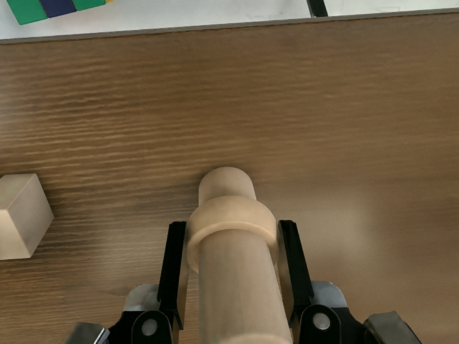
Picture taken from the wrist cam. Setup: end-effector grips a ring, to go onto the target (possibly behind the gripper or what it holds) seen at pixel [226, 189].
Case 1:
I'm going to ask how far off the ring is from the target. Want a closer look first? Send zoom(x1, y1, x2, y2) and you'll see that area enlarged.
zoom(120, 140, 270, 290)
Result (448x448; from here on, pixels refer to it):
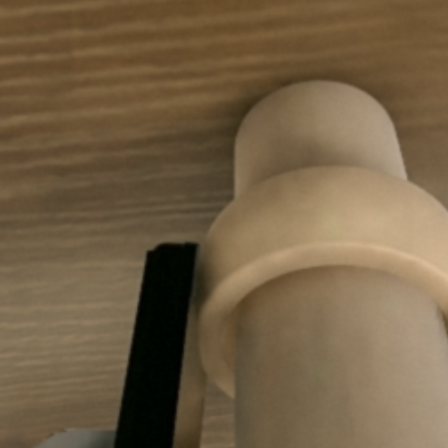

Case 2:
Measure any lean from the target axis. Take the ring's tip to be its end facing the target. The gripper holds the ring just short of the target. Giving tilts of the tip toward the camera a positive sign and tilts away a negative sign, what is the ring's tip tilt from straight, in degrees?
+4°

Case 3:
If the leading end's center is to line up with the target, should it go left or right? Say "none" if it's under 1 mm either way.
none

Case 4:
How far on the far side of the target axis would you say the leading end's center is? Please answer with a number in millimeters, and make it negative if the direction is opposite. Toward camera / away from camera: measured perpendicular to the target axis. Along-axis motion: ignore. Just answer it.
0.3

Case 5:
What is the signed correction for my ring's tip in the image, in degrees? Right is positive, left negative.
-4°

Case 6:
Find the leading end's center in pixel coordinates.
(333, 261)

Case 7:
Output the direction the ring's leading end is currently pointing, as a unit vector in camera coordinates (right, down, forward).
[-0.02, -0.60, 0.80]

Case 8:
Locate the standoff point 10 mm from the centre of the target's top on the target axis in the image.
(320, 183)

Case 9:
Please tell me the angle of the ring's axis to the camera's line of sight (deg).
47°

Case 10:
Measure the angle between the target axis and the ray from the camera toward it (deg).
36°

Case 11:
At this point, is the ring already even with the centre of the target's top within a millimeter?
no

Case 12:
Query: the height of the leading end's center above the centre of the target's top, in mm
29.5 mm

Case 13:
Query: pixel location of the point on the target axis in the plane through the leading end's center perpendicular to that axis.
(330, 260)

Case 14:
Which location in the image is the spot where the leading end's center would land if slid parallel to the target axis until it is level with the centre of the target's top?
(319, 150)
